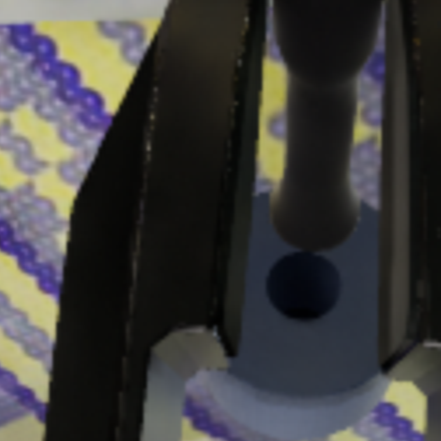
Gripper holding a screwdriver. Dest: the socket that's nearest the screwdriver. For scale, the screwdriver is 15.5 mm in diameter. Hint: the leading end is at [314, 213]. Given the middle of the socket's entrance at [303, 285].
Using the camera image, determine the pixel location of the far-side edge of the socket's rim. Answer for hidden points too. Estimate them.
[307, 251]
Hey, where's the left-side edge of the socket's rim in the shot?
[265, 281]
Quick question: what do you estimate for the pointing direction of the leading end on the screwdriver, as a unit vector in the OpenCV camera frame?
[0.01, 0.61, 0.79]
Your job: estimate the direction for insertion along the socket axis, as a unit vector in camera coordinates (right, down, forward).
[-0.01, 0.61, 0.79]
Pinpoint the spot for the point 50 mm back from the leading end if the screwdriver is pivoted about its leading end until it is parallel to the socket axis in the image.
[331, 26]
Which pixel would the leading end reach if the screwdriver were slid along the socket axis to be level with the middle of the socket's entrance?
[305, 304]
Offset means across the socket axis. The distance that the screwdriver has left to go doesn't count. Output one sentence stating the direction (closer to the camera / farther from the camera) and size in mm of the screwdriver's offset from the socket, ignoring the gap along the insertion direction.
The screwdriver is 4.4 mm closer to the camera.
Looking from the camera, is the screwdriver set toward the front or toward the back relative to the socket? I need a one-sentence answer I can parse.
It is set toward the front.
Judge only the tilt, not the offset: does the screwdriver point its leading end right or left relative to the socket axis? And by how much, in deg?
right, 1°
